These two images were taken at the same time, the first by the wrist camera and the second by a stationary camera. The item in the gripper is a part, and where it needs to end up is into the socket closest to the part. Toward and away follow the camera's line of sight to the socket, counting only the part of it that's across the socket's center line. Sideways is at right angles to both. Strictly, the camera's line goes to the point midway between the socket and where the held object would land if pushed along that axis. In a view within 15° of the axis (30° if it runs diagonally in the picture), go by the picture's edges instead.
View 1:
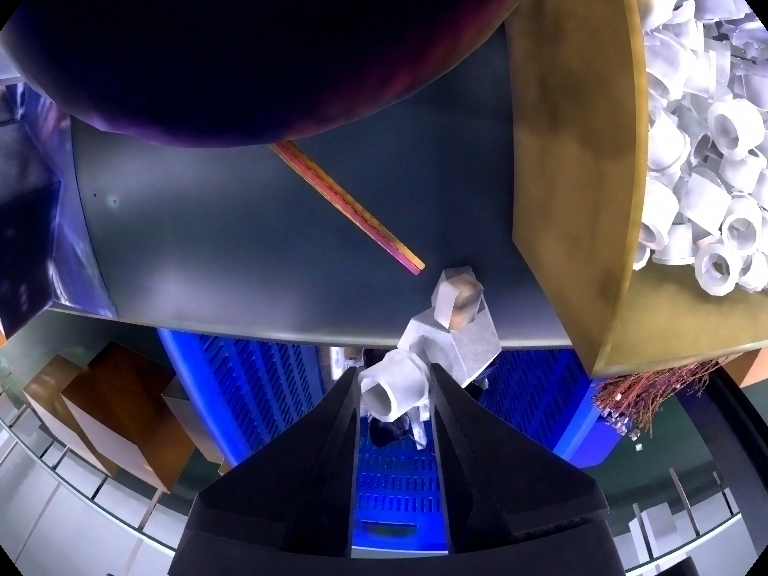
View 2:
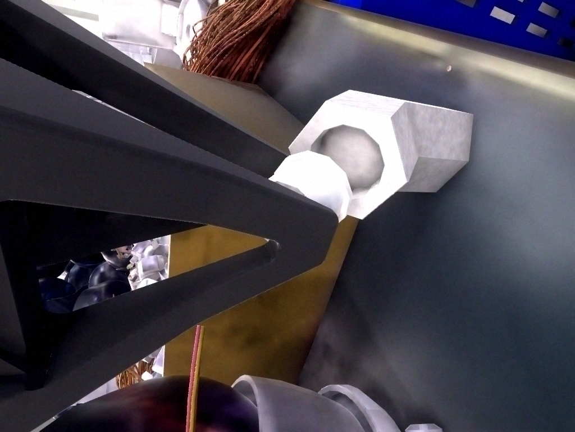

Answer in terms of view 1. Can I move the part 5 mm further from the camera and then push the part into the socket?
No. Swing the part's tail end 4.8 degrees further from the camera, pivoting on its leading end. Then make that move, and push it straight in.
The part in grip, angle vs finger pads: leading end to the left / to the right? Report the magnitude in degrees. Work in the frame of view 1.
right, 43.8 degrees
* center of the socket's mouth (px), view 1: [429, 361]
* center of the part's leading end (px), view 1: [408, 376]
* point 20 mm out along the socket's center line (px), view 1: [396, 384]
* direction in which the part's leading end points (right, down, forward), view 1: [0.70, -0.25, 0.67]
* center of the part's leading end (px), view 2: [312, 190]
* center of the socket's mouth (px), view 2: [344, 164]
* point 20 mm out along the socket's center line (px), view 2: [323, 186]
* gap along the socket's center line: 17 mm
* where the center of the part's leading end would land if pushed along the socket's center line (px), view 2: [331, 171]
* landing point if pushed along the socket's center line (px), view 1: [436, 357]
